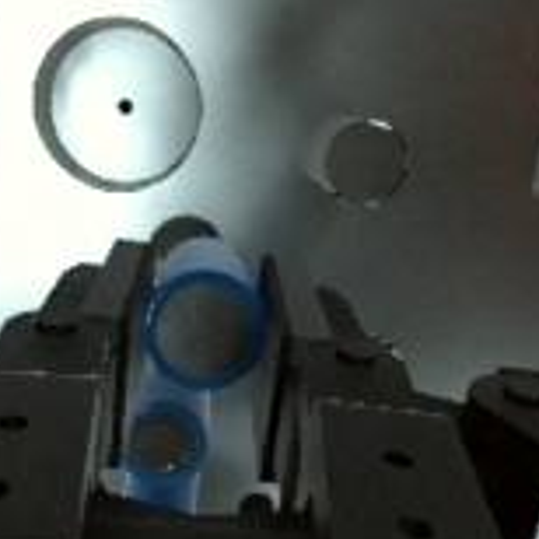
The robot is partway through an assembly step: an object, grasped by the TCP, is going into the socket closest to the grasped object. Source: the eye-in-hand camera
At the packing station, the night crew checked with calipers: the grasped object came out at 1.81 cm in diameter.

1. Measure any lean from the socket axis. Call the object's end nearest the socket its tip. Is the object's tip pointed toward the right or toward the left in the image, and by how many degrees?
Toward the left, 2°

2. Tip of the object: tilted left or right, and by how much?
Left by 2°

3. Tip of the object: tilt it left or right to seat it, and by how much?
Right by 2°

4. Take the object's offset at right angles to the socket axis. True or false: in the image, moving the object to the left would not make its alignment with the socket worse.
True

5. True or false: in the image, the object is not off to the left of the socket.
True

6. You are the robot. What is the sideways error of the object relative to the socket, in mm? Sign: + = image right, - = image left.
+4 mm

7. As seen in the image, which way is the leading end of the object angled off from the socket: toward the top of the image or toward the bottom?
bottom

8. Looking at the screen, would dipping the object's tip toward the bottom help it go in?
No

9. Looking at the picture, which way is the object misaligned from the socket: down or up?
Down
